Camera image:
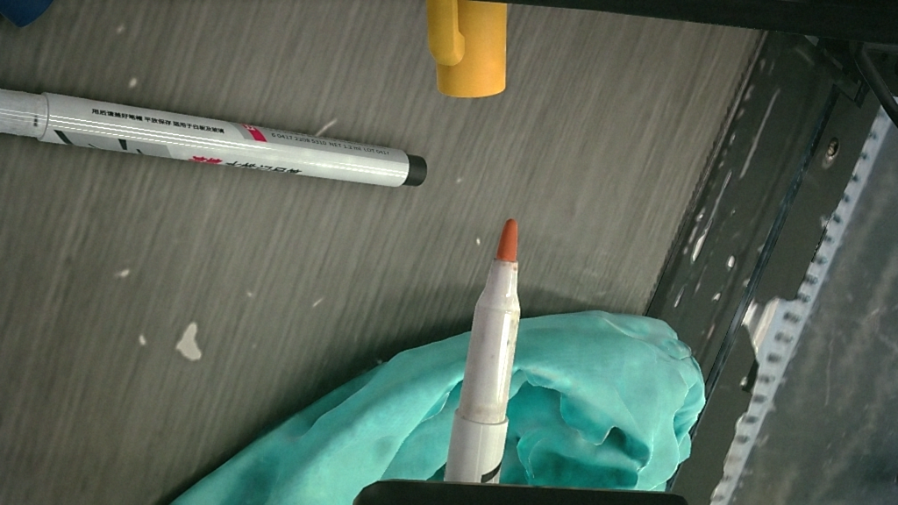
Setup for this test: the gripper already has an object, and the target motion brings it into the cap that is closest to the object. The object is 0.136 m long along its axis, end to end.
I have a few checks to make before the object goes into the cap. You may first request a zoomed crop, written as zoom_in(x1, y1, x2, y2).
zoom_in(230, 40, 660, 470)
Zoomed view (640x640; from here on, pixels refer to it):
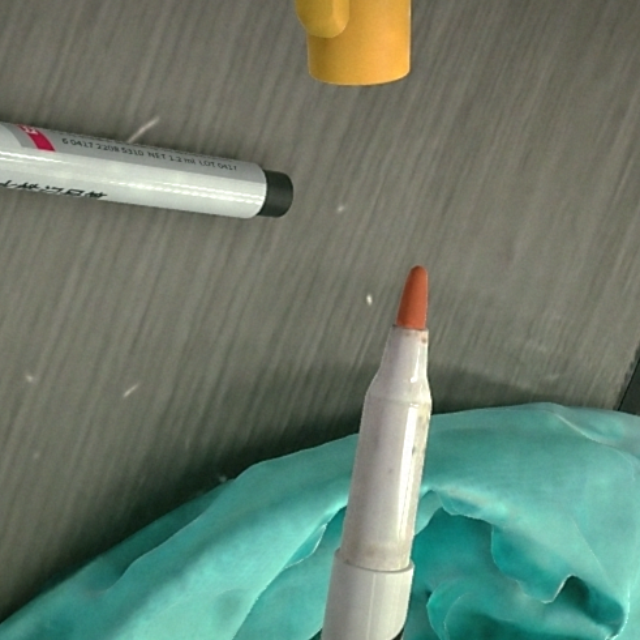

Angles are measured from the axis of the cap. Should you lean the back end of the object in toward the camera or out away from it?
away

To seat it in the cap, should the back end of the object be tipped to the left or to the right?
right

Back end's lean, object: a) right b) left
b

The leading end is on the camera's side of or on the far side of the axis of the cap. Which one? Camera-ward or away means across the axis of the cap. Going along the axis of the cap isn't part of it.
far side

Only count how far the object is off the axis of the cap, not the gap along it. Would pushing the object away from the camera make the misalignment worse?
Yes

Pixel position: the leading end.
(419, 265)

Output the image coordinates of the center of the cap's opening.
(359, 72)

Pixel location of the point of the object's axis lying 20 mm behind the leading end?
(394, 429)

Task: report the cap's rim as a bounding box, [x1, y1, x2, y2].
[316, 62, 401, 83]

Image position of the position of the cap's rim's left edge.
(316, 73)

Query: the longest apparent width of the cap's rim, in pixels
85

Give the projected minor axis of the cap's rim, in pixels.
21

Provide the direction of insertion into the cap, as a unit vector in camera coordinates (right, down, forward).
[-0.03, -0.90, -0.43]

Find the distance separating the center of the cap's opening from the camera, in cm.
13.6 cm

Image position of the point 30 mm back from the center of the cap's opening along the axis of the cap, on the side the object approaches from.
(363, 325)

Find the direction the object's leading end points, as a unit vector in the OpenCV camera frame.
[0.14, -0.98, -0.14]

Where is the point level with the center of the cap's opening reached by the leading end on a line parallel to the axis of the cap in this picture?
(420, 60)

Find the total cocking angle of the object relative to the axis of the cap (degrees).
20
